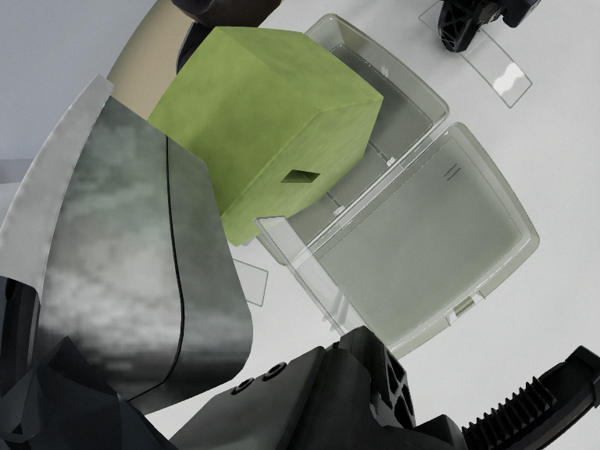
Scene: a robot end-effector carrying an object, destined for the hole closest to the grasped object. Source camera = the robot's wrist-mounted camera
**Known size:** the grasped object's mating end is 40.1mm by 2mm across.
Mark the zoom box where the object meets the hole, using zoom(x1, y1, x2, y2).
zoom(170, 150, 390, 370)
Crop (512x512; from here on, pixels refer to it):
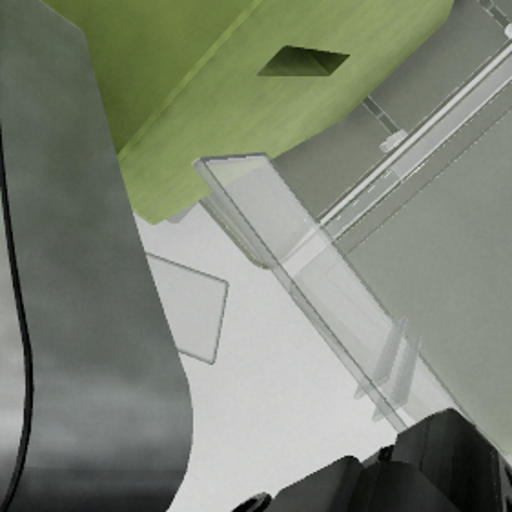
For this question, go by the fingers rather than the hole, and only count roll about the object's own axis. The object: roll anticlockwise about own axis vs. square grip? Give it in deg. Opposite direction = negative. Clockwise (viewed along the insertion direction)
1
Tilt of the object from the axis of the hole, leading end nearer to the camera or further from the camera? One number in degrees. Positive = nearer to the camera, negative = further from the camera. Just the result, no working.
-1
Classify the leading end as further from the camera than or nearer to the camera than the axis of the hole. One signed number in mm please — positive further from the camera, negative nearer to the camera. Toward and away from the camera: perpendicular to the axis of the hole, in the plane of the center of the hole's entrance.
9.1
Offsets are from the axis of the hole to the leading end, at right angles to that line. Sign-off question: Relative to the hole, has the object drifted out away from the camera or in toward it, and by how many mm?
Out away from the camera, 9.1 mm
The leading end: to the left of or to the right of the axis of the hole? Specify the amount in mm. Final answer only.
Left, 24.3 mm
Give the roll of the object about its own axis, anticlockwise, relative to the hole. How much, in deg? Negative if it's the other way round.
-6
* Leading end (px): (233, 156)
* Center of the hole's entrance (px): (311, 63)
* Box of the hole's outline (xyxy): [254, 45, 351, 76]
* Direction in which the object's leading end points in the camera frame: [-0.60, -0.79, 0.11]
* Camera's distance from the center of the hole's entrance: 12.2 cm
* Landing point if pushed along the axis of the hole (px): (228, 150)
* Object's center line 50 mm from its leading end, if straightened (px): (393, 335)
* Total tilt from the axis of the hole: 4 degrees
